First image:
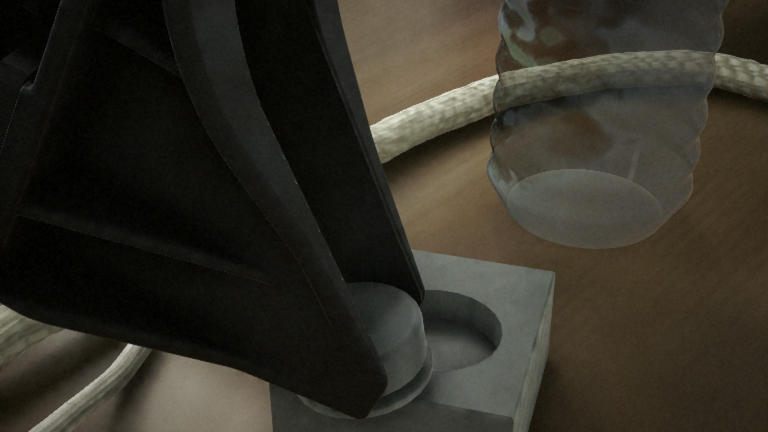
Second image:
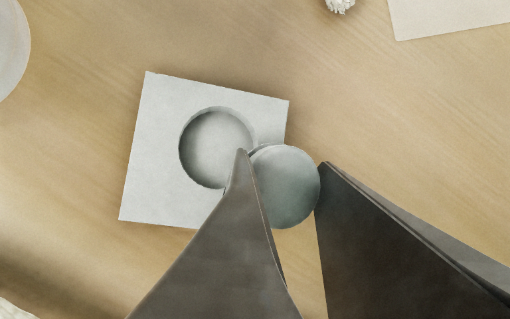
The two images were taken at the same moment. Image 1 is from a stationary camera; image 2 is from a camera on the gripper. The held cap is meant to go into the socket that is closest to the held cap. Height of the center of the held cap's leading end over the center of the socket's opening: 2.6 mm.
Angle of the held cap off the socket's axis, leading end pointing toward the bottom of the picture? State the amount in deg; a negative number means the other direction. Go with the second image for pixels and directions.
-8
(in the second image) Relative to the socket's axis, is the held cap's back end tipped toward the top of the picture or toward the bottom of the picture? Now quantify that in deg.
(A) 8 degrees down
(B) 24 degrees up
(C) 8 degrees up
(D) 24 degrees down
A
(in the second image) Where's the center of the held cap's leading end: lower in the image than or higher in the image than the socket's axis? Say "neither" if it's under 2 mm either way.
Lower
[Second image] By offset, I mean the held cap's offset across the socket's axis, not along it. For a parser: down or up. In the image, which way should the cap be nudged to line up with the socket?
up
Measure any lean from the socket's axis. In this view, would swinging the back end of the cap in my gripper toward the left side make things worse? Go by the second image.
No
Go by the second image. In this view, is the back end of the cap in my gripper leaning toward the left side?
No
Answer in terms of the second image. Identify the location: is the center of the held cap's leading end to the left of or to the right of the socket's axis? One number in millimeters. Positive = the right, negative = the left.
20
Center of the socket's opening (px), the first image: [433, 328]
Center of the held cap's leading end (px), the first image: [362, 370]
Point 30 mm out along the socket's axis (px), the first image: [435, 219]
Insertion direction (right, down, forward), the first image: [0.01, 0.85, 0.53]
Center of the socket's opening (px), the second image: [219, 147]
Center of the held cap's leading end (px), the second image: [271, 183]
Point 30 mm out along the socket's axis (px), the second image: [229, 136]
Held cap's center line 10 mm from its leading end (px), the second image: [281, 186]
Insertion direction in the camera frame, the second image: [-0.21, 0.07, 0.97]
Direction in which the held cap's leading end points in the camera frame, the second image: [-0.27, -0.06, 0.96]
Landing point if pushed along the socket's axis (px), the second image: [270, 183]
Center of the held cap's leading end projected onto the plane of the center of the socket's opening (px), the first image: [362, 379]
